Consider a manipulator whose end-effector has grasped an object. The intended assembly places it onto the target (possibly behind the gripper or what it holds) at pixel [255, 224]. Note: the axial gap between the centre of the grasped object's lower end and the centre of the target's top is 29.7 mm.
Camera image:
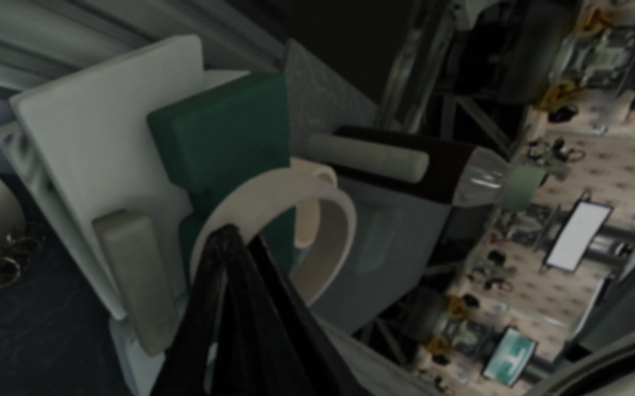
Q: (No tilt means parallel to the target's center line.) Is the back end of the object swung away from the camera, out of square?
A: No
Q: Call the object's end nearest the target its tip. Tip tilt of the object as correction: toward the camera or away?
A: As correction, the tip should be tilted 5° toward the camera.
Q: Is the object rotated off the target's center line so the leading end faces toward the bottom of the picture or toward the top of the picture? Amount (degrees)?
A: Up, 12°
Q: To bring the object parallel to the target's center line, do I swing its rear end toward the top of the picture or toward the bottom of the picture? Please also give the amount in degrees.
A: Up, 12°
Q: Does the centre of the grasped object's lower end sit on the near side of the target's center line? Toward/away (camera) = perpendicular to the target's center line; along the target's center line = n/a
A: Yes
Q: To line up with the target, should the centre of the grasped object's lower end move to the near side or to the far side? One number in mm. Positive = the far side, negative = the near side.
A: 19.7
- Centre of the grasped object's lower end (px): (267,246)
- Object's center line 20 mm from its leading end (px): (290,268)
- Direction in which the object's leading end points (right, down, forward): [-0.57, -0.51, 0.64]
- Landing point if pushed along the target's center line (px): (231,227)
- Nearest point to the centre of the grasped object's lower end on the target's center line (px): (290,241)
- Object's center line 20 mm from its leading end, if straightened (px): (296,262)
